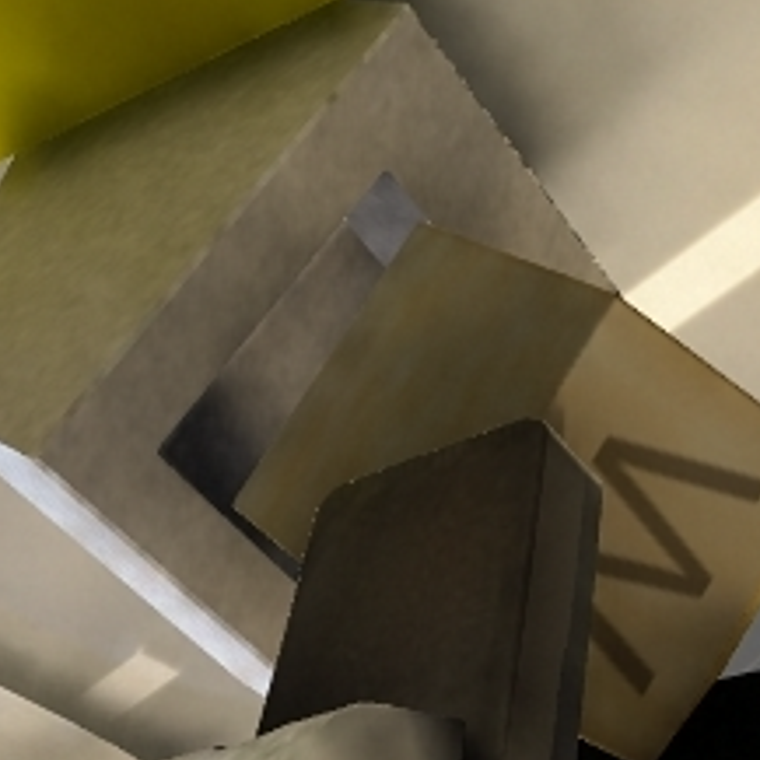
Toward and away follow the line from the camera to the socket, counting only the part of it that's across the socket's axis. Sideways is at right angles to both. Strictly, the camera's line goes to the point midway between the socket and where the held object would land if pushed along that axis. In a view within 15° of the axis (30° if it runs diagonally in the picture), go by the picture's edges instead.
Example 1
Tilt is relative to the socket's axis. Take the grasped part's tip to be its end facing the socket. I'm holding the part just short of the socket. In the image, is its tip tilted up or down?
Up
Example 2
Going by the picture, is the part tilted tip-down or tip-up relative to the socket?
tip-up
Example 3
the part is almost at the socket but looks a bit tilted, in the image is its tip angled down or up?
its tip is angled up.
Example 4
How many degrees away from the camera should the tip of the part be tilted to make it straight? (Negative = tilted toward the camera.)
-7°
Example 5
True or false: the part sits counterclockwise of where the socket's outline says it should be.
True.
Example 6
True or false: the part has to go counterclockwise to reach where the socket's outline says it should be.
False.
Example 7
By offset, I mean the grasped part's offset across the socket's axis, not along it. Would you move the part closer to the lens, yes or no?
No
